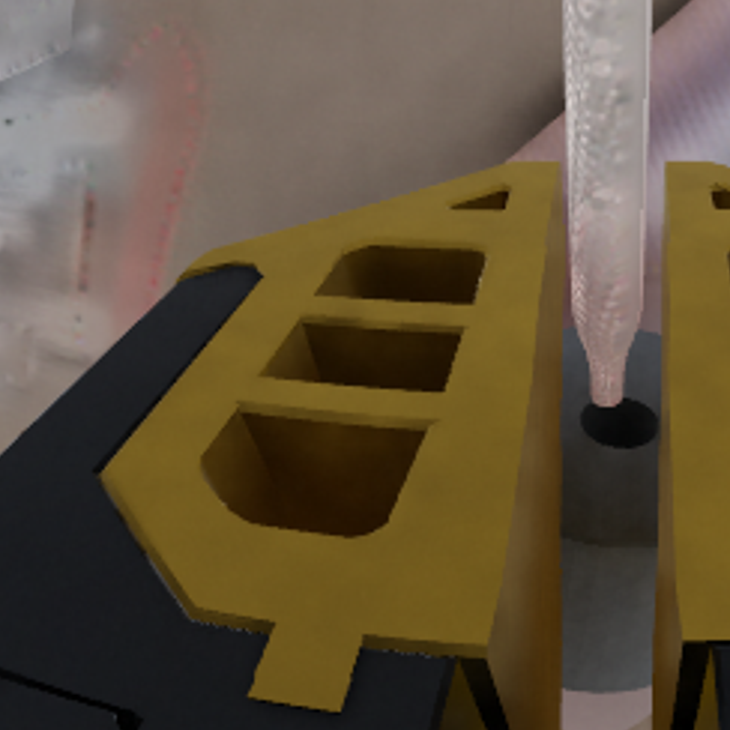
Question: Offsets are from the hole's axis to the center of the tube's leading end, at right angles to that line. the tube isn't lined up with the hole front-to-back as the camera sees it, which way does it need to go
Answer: forward, toward the camera
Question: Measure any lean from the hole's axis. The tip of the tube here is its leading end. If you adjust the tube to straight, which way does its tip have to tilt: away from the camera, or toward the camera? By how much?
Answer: Toward the camera, 14 degrees
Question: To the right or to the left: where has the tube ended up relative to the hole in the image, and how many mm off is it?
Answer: To the left, 2 mm
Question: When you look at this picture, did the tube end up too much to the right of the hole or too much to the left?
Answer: left
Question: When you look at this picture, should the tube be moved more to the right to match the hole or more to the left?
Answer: right
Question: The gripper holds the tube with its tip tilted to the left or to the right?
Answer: The tip is tilted to the right.
